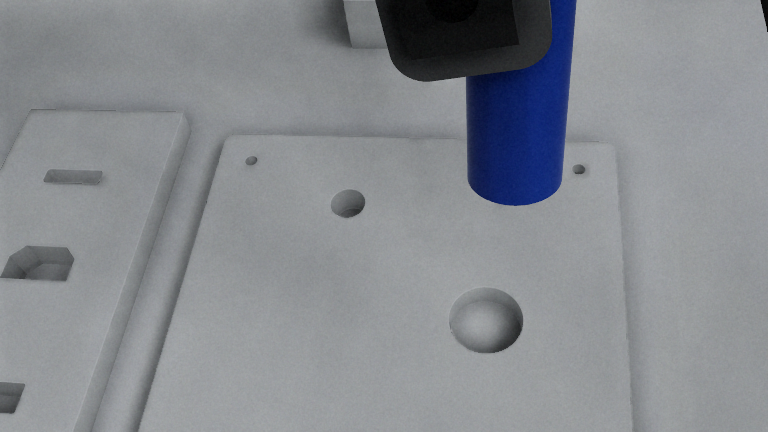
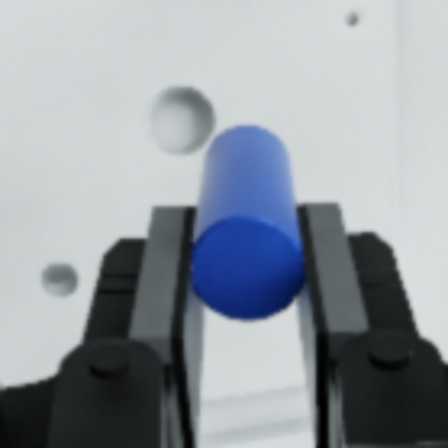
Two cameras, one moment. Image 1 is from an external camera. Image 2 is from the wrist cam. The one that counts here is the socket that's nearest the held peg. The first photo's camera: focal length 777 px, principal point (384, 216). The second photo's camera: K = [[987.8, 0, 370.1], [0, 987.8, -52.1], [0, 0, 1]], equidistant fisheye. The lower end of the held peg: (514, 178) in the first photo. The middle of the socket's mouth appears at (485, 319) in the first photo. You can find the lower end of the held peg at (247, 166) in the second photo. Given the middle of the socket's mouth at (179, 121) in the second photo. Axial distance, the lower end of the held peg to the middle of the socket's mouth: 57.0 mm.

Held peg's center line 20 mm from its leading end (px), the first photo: (517, 77)
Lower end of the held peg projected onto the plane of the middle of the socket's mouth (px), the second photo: (184, 101)

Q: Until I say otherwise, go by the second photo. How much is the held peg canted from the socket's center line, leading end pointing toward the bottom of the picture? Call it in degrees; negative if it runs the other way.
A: -1
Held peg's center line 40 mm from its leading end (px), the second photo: (247, 246)

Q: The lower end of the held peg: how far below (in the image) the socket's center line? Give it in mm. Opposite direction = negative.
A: -4.9

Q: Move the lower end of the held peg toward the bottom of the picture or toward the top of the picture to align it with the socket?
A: Down
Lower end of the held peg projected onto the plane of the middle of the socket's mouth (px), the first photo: (506, 325)

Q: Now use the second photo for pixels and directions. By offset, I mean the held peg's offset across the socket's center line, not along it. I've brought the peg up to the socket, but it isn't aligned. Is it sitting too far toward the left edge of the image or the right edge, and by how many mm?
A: The right edge, 1.4 mm

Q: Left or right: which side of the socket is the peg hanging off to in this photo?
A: right
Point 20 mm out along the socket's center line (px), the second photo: (197, 142)
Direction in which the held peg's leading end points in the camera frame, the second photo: [-0.12, -0.08, 0.99]

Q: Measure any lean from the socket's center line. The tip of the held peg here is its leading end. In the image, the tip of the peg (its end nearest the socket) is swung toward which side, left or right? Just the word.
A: right

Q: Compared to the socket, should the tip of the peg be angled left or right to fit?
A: Left.
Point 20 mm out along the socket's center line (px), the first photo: (485, 276)

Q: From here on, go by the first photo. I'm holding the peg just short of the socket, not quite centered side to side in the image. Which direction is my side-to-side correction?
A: Leftward.
